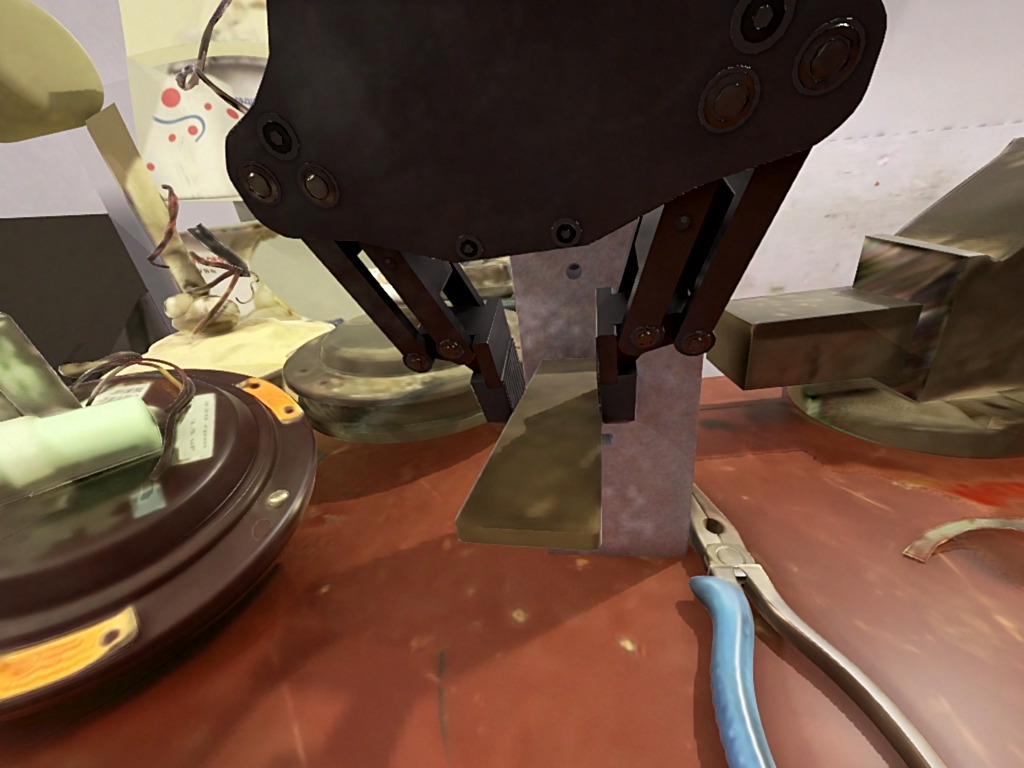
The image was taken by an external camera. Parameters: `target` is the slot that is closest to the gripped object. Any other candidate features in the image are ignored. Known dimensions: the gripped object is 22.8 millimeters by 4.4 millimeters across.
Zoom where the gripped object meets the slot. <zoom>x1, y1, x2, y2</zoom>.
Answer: <zoom>470, 350, 730, 610</zoom>
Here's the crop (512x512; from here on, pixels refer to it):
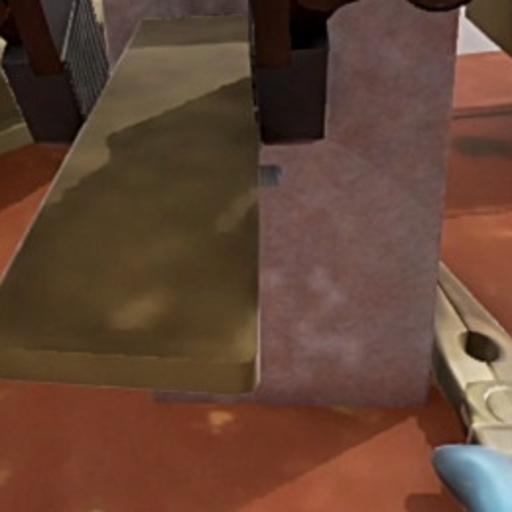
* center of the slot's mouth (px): (215, 27)
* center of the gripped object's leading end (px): (199, 26)
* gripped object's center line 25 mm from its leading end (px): (187, 68)
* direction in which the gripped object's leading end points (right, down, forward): [0.21, -0.32, 0.92]
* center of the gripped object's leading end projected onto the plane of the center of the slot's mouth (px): (199, 20)

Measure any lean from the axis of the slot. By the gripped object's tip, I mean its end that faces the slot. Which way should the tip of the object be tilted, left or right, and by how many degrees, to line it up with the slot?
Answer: Left, 3.9 degrees

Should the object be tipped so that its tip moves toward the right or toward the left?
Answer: Its tip should move toward the left.

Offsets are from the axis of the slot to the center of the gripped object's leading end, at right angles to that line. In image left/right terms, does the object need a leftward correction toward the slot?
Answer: No

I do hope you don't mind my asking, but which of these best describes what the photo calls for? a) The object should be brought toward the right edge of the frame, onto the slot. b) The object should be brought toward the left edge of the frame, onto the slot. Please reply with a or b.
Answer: a

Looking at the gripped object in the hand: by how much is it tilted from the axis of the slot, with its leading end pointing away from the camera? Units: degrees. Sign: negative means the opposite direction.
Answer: 6.9

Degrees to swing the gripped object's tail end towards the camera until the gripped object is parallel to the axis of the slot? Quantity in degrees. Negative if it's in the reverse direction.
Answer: -6.9

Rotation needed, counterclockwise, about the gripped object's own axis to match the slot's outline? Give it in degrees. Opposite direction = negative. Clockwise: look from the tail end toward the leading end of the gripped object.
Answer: 0.1

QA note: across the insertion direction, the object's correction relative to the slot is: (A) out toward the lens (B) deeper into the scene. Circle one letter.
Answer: B

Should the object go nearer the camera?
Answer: No
